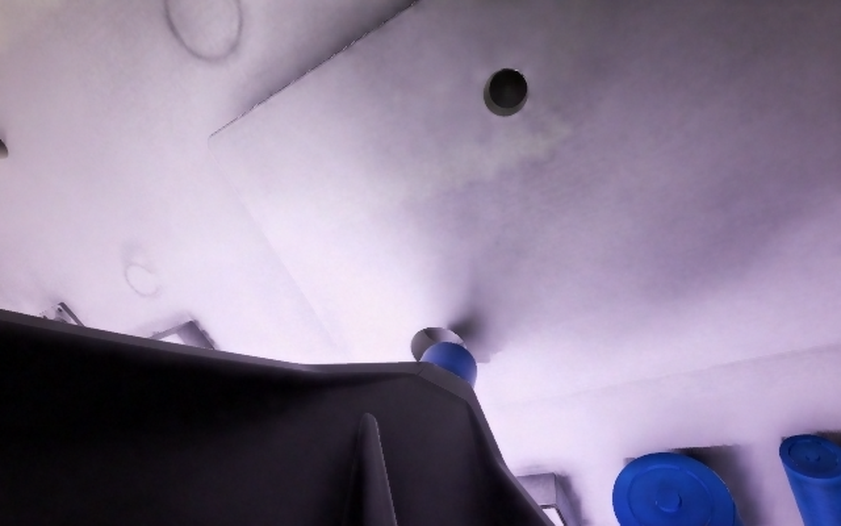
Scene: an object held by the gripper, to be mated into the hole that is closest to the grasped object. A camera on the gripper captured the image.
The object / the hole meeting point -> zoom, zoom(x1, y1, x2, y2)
zoom(390, 300, 540, 450)
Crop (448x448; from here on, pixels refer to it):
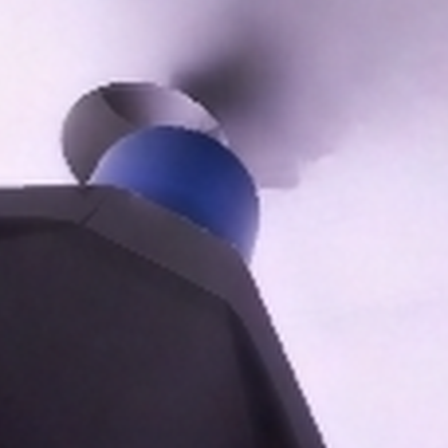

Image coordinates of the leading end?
[175, 205]

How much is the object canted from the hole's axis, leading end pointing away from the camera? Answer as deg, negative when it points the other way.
16

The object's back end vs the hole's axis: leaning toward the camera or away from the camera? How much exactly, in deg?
toward, 16°

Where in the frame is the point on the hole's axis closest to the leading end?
[128, 204]

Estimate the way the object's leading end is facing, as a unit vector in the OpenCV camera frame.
[0.24, -0.18, 0.95]

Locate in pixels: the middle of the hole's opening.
[143, 153]

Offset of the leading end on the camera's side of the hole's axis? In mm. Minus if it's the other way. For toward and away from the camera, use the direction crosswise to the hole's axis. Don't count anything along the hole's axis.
2

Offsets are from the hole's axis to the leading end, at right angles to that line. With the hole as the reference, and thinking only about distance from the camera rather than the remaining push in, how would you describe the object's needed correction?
Further from the camera

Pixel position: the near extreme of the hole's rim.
[160, 87]

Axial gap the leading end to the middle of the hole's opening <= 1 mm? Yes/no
no

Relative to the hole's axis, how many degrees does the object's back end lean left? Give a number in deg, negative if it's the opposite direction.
4

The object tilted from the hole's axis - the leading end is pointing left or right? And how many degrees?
right, 4°

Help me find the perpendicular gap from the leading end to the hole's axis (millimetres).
4 mm
